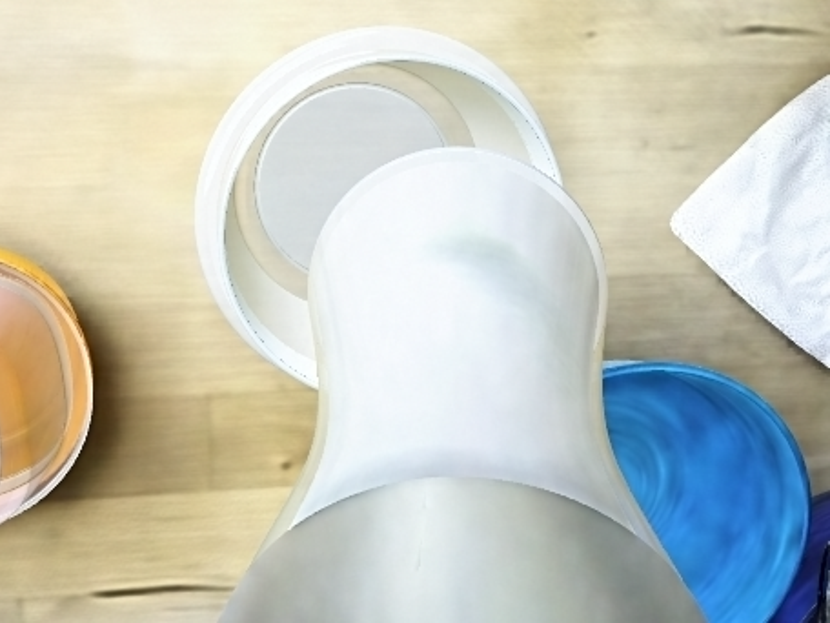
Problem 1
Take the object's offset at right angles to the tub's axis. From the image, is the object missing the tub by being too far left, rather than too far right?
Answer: No

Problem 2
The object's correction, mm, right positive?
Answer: -5.5 mm

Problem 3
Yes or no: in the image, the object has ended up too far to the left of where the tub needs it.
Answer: No

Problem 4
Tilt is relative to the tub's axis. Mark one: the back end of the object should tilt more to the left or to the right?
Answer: right

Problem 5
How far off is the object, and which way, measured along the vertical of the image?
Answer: 3.7 mm toward the bottom
